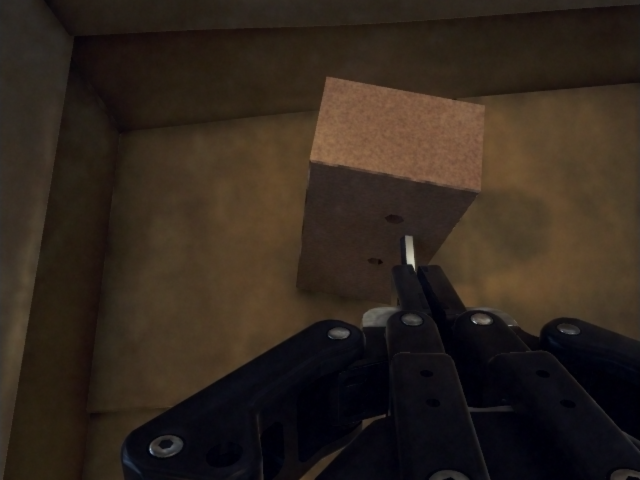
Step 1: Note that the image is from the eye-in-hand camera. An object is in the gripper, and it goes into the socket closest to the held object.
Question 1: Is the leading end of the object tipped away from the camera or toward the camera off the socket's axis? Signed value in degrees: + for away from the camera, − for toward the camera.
12

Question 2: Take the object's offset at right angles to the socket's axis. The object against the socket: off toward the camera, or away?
away

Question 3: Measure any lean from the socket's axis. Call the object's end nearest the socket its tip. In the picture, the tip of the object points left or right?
left

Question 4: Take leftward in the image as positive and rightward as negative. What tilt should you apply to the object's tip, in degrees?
-8°

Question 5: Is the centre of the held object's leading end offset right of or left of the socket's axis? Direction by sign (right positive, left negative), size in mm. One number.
5.3

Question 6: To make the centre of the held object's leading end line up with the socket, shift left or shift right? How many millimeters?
left, 5.3 mm
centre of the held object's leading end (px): (407, 239)
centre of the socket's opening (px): (394, 219)
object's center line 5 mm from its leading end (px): (408, 250)
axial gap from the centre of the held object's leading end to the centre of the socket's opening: 2.5 mm
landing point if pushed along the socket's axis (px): (408, 232)
